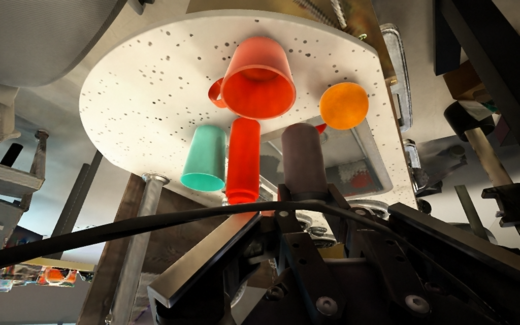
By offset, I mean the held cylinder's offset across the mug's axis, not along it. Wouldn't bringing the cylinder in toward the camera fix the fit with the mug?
Yes
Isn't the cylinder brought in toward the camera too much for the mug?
No
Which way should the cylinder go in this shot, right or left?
It should go left.
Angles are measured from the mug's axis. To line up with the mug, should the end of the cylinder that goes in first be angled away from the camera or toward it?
away
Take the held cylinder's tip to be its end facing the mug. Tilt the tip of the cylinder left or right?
Right
